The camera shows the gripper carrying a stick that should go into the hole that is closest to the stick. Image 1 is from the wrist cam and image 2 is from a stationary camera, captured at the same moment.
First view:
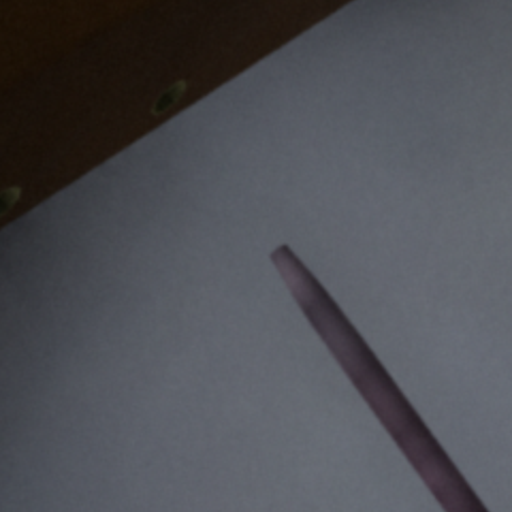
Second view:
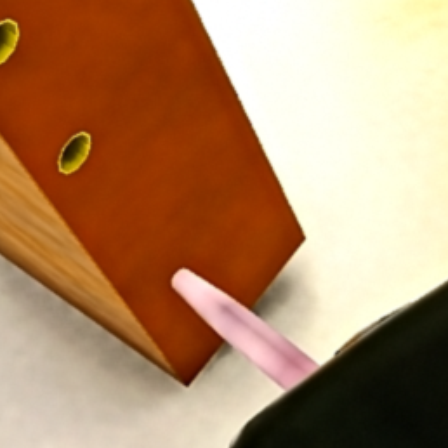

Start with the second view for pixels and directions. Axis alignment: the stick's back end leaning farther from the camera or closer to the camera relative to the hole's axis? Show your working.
If it were straight, the stick would be seen about 64° from end-on
It's seen about 55° from end-on
Its back end leans 64 - 55 = 9° closer to the camera, so its leading end points farther from the camera
So: Closer

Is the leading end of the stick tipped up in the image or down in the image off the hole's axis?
Up

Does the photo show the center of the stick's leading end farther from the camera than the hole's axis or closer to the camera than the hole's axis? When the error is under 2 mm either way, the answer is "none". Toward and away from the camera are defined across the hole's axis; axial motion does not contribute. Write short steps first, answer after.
The second view: leading end at (180, 278), hole at (74, 153)
The first view: leading end at (277, 250), hole at (168, 97)
Let g be the gap along the axis, d the offset away from the second view's camera, and s the offset downward in the second view
s ≈ 5.2 mm
In the second view it looks 17.4 mm out along the axis: 0.86 g + 0.52 d - 0.01 s = 17.4
In the first view it looks 4.3 mm across the axis (down is positive): -0.93 d + 0.37 s = 4.3
Solving: g = 21.8 mm, d = -2.6 mm
So: Closer
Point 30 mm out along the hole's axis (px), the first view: (345, 267)
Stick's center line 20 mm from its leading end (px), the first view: (372, 380)
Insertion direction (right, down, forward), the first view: [-0.72, -0.69, 0.04]
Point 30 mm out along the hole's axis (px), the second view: (269, 281)
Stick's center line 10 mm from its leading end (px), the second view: (238, 325)
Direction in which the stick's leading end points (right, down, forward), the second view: [-0.60, -0.53, 0.60]
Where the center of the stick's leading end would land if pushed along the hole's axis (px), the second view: (40, 183)
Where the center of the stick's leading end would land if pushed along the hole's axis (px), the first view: (152, 129)
